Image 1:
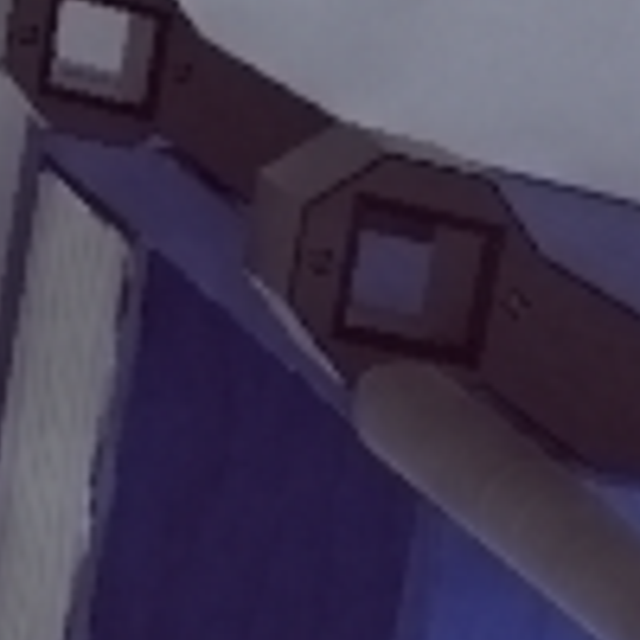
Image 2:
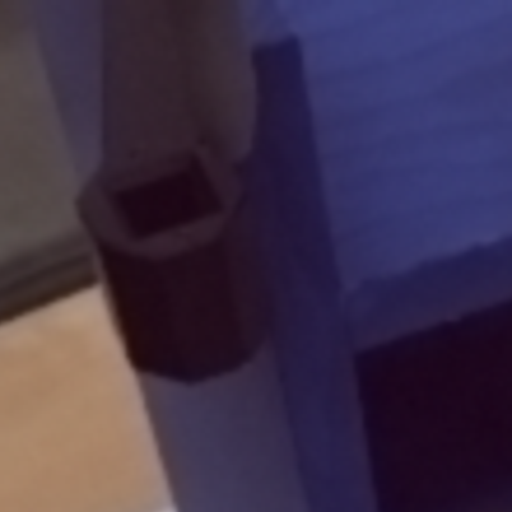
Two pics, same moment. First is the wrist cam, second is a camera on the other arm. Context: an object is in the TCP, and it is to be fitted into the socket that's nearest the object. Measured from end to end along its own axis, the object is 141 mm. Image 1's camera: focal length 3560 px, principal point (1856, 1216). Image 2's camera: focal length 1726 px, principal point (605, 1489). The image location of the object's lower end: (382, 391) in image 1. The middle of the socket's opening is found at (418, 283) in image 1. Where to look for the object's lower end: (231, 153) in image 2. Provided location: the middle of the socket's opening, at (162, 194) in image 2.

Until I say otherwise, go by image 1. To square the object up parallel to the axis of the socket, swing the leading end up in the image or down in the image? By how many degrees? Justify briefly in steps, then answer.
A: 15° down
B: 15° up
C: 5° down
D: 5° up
Leading end at (382, 391)
30 mm back along its center line: (584, 554)
If it were straight, that would be at (525, 512)
The difference has a component of 52.3 px down in the image
At about 18.61 px/mm, that's 52.3 / 18.61 = 2.8 mm
Its back end leans asin(2.8 / 30) = 5° that way, so its leading end points up in the image
Answer: C
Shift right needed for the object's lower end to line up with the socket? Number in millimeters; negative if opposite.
3.6
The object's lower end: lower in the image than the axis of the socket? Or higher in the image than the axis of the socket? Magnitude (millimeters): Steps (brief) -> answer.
Leading end at (382, 391), socket at (418, 283)
Gap along the axis ≈ 2.4 mm
Pushed straight in, it lands at (372, 383)
Its miss has a component of 93.3 px down in the image
Scale that way ≈ 17.16 px/mm
Offset = 93.3 / 17.16 = 5.4 mm
Answer: 5.4 mm lower
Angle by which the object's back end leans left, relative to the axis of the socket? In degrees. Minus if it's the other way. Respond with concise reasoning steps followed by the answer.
Leading end at (382, 391)
30 mm back along its center line: (584, 554)
If it were straight, that would be at (525, 512)
The difference has a component of 53.0 px right
At about 19.25 px/mm, that's 53.0 / 19.25 = 2.8 mm
Its back end leans asin(2.8 / 30) = 5° that way, so its leading end points left
Answer: -5
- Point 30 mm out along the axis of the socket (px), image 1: (564, 390)
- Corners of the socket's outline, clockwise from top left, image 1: (363, 202), (496, 235), (470, 361), (338, 331)
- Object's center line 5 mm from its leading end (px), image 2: (218, 84)
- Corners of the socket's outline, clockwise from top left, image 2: (106, 179), (189, 153), (218, 209), (133, 236)
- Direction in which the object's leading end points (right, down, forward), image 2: [0.02, 0.44, 0.90]
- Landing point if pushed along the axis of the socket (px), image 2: (237, 183)
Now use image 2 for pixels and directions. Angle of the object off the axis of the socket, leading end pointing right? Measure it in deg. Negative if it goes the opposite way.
-2
